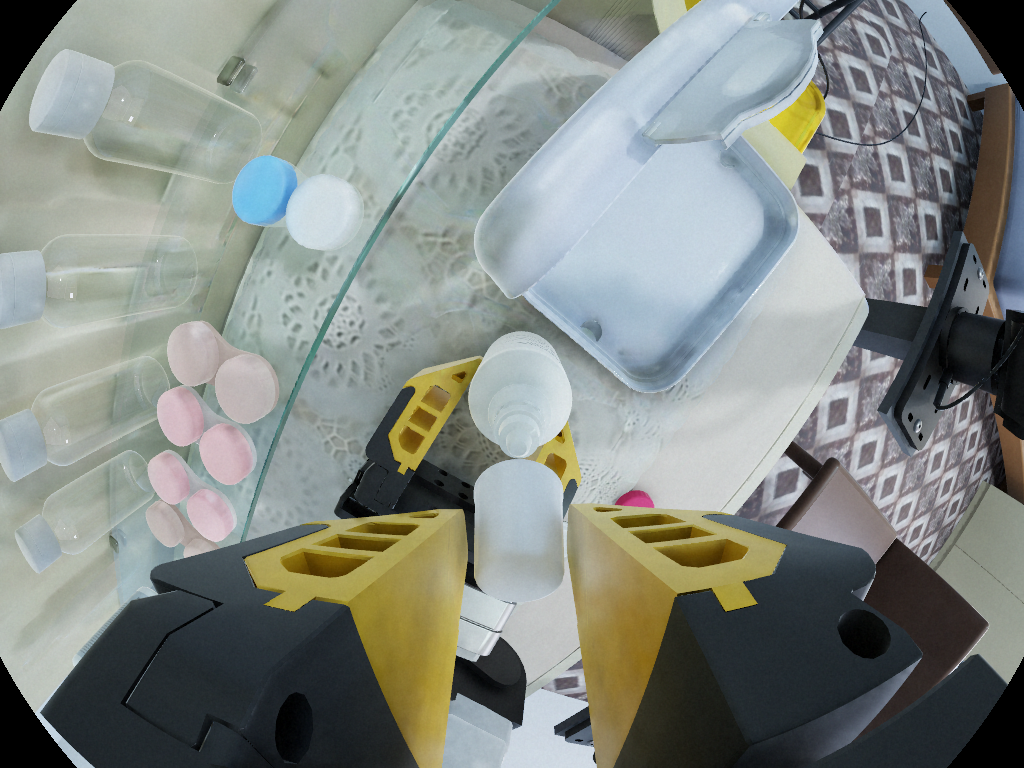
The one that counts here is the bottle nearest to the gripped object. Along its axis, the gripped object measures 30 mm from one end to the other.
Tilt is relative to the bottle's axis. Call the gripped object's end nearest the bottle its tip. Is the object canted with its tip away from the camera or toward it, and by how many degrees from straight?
Tip toward the camera, 11°
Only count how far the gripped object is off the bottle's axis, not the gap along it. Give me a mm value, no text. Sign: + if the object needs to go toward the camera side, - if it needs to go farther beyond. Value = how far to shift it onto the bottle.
7.5
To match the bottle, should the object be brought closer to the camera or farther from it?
Closer
